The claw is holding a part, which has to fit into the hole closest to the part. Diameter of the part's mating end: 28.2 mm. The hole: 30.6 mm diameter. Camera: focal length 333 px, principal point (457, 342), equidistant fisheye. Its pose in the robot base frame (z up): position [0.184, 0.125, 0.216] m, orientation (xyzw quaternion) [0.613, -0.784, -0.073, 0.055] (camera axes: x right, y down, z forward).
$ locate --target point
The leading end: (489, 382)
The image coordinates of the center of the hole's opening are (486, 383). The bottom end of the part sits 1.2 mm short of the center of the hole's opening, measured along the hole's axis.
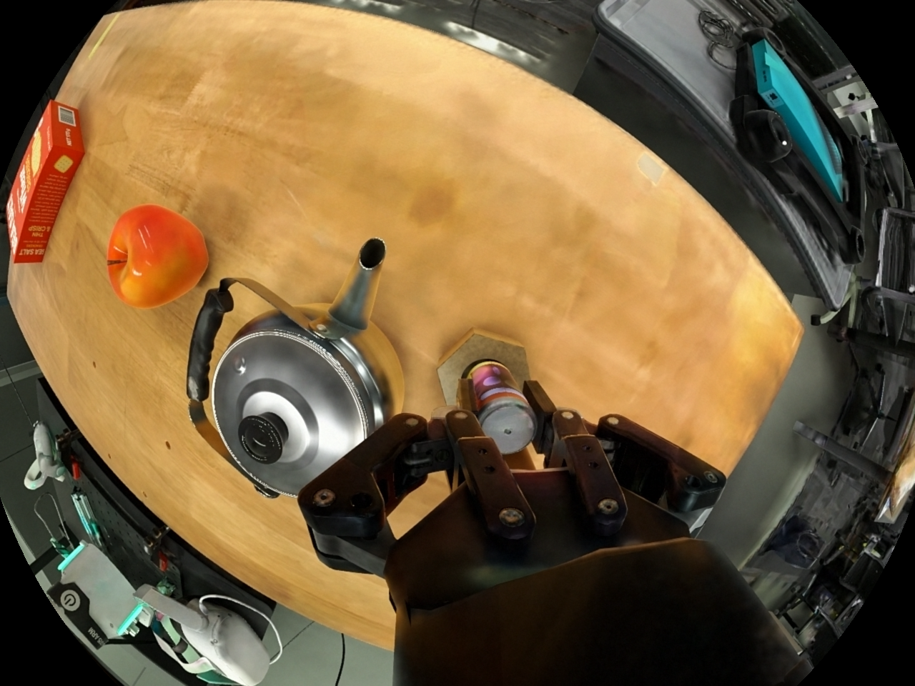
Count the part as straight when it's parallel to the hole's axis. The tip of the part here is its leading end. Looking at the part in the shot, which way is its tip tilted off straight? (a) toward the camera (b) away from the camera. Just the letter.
a
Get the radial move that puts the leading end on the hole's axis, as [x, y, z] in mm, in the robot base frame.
[-0.5, 1.6, 0.0]
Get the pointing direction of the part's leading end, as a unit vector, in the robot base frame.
[0.10, 0.01, -0.99]
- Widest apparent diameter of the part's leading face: 46 px
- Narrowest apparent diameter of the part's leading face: 42 px
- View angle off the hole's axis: 18 deg
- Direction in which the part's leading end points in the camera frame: [-0.03, -0.28, 0.96]
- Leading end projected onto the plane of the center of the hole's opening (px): (488, 381)
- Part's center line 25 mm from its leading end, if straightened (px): (493, 396)
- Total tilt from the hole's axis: 6 deg
